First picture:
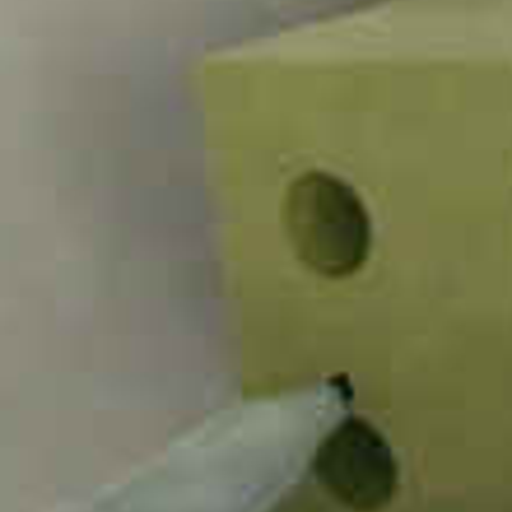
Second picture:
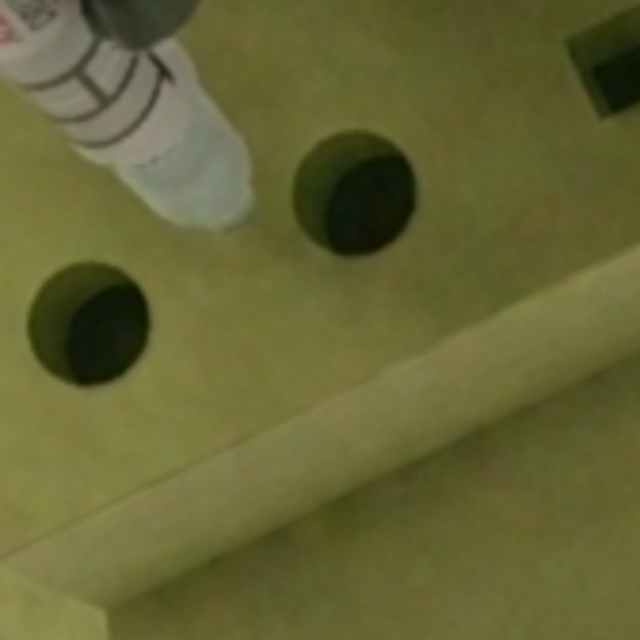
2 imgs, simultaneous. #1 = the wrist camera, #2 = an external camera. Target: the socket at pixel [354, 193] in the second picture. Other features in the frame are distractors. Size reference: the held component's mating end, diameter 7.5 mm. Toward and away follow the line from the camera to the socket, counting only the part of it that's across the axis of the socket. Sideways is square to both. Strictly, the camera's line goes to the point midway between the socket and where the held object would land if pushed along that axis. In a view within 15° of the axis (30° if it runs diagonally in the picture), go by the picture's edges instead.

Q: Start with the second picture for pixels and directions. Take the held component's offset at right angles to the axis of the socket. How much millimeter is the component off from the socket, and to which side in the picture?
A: 8.4 mm to the left
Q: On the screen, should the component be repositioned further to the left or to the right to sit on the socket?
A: It should be repositioned further to the right.
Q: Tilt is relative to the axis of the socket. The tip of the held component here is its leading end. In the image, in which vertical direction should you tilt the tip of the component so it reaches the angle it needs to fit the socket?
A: Up
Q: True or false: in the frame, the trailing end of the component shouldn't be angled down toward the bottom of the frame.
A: False
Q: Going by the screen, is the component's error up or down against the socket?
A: The error is down on the screen.
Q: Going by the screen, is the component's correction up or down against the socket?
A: The correction is up on the screen.
